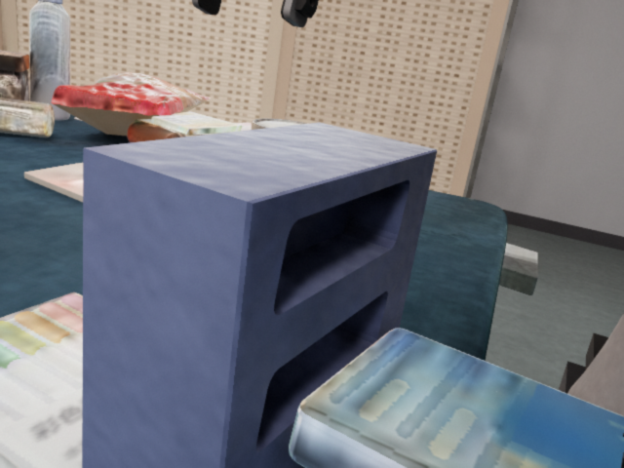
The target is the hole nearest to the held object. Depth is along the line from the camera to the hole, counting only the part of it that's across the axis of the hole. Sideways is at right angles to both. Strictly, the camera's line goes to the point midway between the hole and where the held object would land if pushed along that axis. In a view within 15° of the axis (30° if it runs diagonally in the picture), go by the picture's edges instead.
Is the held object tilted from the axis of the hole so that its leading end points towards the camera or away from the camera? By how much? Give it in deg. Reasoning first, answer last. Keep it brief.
If it were straight, the held object would be seen about 71° from end-on
It's seen about 71° from end-on
Its tail end leans 71 - 71 = 0°
=> 0 degrees

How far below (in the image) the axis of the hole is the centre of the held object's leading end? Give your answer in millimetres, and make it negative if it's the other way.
3.7

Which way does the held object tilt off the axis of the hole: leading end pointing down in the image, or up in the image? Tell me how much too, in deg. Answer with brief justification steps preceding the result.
Leading end at (343, 381)
30 mm back along its center line: (453, 433)
If it were straight, that would be at (454, 432)
The difference has a component of 1.2 px down in the image
At about 4.37 px/mm, that's 1.2 / 4.37 = 0.3 mm
Its tail end leans asin(0.3 / 30) = 1° that way, so its leading end points up in the image
=> 1 degree up

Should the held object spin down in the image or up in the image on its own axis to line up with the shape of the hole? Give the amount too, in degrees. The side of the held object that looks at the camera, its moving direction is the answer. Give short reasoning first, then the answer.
Across its leading end, its midline runs from (339, 402) to (347, 359)
Matched to the hole, that would run from (339, 402) to (347, 359)
So it's rolled about 0°
=> 0 degrees

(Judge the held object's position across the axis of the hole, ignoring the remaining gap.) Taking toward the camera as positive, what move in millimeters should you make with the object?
10.3 mm
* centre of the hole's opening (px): (332, 359)
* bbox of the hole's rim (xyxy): [256, 294, 387, 449]
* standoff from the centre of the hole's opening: 1.2 mm
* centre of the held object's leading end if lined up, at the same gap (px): (336, 361)
